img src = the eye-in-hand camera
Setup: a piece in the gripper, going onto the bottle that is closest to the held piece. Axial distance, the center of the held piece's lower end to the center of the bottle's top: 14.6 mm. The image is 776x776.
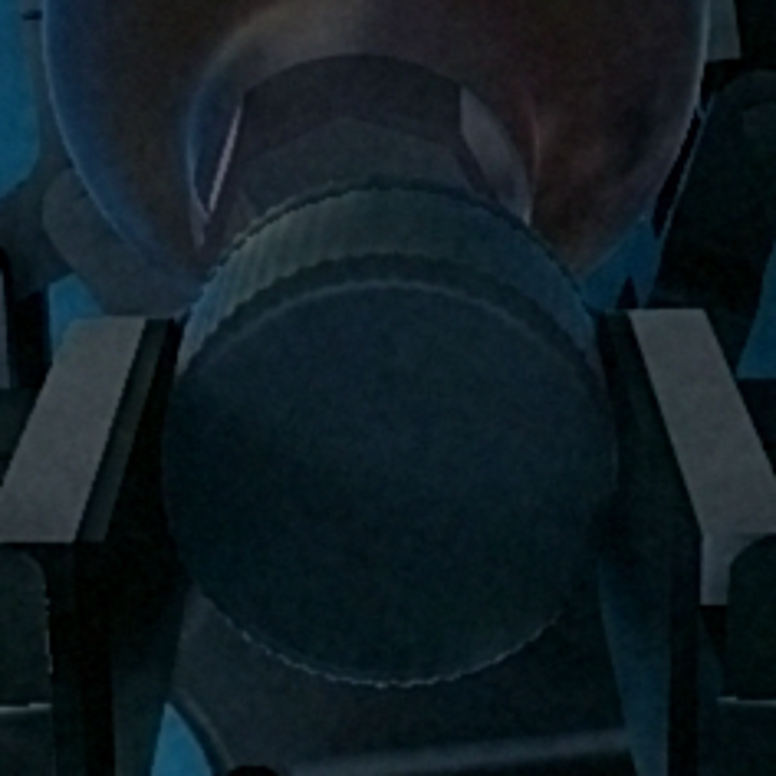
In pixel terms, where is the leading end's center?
(390, 374)
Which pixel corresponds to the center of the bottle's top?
(358, 245)
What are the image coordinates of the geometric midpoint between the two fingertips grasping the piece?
(389, 487)
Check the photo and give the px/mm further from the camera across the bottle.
11.8
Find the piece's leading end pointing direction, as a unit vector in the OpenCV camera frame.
[0.02, -0.22, 0.97]
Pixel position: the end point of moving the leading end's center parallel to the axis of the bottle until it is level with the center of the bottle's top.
(393, 282)
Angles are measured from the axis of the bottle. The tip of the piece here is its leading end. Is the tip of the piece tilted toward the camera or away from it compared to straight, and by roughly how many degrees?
Away from the camera, 8°
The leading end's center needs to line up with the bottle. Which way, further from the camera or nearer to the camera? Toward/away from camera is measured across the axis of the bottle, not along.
nearer
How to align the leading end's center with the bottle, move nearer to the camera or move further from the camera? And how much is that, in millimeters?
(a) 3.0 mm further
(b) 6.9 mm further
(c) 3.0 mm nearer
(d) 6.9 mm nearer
c
